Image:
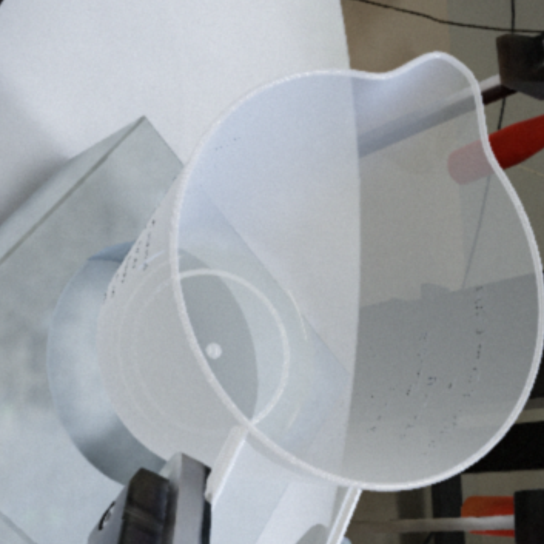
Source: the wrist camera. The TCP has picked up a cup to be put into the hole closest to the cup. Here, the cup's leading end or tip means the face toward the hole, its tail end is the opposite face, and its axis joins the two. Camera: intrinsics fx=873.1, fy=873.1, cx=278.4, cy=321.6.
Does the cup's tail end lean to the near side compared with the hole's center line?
Yes
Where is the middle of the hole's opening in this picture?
[162, 363]
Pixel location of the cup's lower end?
[212, 351]
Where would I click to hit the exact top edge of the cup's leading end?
[183, 243]
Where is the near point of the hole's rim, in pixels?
[49, 389]
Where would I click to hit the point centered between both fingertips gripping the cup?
[235, 526]
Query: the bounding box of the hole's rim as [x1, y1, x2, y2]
[46, 240, 257, 492]
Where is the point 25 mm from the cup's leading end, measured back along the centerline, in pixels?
[249, 333]
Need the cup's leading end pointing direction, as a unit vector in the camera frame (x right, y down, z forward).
[-0.43, 0.21, 0.88]
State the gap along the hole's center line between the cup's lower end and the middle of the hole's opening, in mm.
23
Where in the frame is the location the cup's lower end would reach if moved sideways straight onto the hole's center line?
[211, 352]
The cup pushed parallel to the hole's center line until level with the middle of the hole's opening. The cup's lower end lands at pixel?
[163, 362]
